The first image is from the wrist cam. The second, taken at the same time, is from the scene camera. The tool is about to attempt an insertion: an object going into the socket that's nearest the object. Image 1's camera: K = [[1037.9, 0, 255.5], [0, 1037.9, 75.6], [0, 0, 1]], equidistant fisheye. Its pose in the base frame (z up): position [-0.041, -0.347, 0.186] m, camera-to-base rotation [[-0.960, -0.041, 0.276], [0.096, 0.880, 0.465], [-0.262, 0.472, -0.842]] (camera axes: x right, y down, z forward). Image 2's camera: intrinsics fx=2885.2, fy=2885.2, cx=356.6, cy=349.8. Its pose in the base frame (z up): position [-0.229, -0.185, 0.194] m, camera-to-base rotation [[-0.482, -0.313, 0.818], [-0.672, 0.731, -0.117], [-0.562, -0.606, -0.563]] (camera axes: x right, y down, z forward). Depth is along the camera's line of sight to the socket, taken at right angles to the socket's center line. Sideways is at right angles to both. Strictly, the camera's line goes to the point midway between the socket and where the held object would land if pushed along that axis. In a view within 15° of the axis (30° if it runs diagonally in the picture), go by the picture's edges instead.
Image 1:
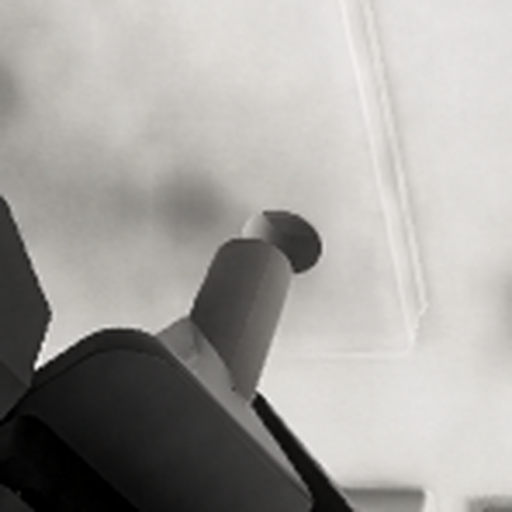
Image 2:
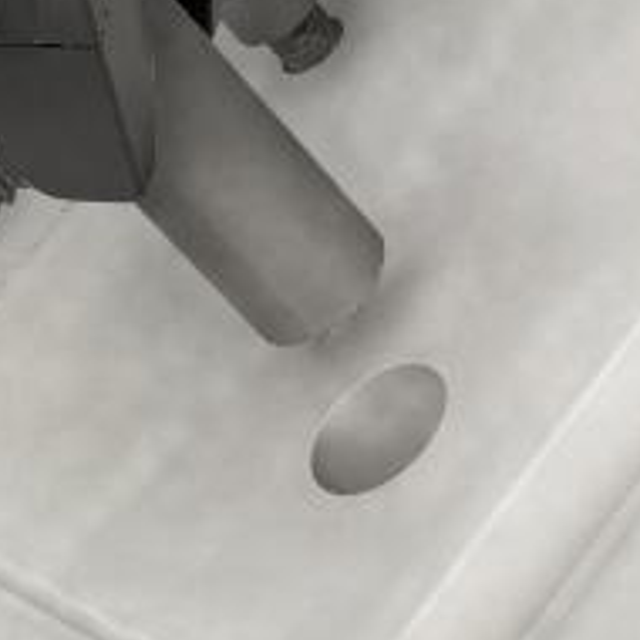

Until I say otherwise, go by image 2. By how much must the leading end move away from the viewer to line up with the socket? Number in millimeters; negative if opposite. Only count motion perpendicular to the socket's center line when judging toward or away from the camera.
-1.9
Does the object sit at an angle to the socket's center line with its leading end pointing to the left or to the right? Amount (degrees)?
0°
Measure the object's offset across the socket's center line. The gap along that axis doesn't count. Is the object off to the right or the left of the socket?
It's off to the right.
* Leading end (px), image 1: [253, 268]
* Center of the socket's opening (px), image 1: [281, 243]
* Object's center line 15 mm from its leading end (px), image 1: [234, 319]
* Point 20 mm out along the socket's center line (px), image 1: [256, 304]
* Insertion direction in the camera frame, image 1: [0.26, -0.47, 0.84]
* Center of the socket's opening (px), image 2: [377, 427]
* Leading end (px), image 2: [321, 285]
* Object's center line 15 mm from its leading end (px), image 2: [236, 192]
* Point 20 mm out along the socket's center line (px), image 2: [265, 309]
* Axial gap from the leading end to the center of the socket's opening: 16.3 mm
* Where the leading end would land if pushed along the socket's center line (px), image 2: [410, 382]
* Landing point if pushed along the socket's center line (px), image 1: [274, 220]
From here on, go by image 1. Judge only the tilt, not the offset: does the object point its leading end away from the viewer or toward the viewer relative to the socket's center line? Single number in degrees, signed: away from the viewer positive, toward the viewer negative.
0
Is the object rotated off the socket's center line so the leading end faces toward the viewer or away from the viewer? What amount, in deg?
0°
